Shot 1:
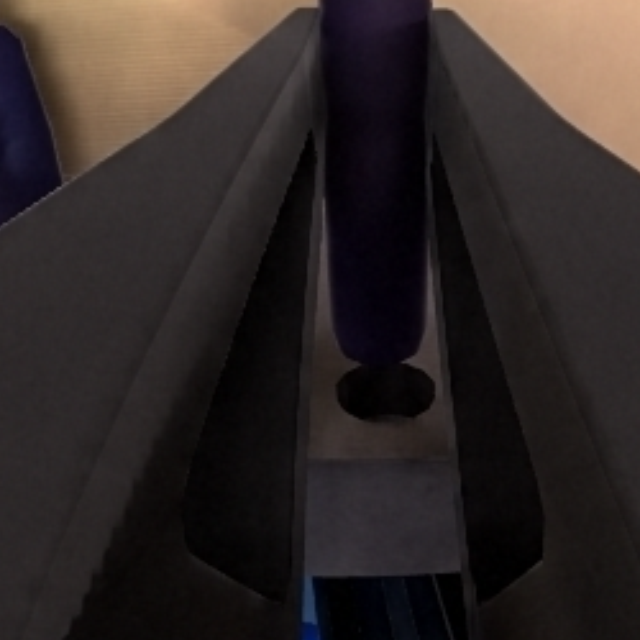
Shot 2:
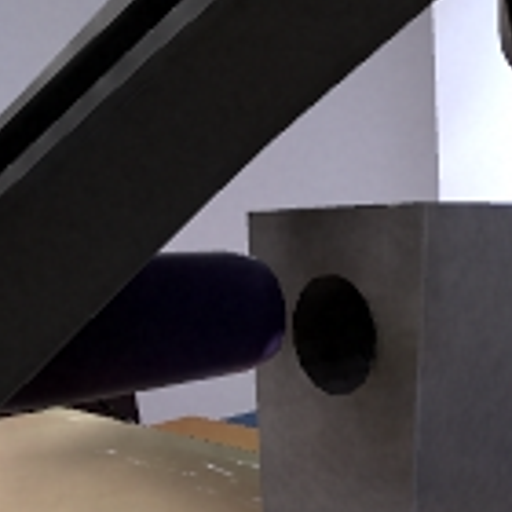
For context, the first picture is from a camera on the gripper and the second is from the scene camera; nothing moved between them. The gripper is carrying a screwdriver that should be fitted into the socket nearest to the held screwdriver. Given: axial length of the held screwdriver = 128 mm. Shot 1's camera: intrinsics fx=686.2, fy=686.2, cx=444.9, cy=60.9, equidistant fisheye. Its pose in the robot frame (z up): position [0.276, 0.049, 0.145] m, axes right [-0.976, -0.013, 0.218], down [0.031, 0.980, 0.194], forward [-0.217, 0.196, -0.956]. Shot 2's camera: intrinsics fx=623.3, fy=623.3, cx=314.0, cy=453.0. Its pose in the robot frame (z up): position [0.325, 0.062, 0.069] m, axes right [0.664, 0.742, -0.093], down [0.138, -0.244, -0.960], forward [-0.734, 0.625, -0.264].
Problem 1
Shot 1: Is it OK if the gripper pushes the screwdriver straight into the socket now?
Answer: No. Move the screwdriver 4.5 mm away from the camera. Then slide it straight in.
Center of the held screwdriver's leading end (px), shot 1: (379, 347)
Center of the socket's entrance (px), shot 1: (385, 390)
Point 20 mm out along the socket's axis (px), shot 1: (382, 278)
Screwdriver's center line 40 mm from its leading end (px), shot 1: (375, 60)
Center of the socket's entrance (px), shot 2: (331, 336)
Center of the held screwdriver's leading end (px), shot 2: (261, 309)
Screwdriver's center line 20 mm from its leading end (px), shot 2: (90, 333)
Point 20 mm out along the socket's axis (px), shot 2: (196, 360)
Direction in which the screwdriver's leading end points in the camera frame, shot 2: [0.74, -0.25, 0.62]
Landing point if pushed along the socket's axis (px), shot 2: (334, 300)
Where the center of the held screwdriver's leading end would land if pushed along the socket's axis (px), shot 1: (382, 409)

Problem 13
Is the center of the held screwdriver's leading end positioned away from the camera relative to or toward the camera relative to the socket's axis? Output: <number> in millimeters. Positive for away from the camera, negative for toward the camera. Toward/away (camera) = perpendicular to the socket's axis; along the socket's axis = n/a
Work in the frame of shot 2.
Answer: -1.5

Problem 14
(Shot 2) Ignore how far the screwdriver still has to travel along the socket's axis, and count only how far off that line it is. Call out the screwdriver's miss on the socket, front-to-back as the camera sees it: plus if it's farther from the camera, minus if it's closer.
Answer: -1.5 mm

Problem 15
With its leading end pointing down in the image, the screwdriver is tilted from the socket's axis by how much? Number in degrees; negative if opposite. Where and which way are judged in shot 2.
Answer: -1
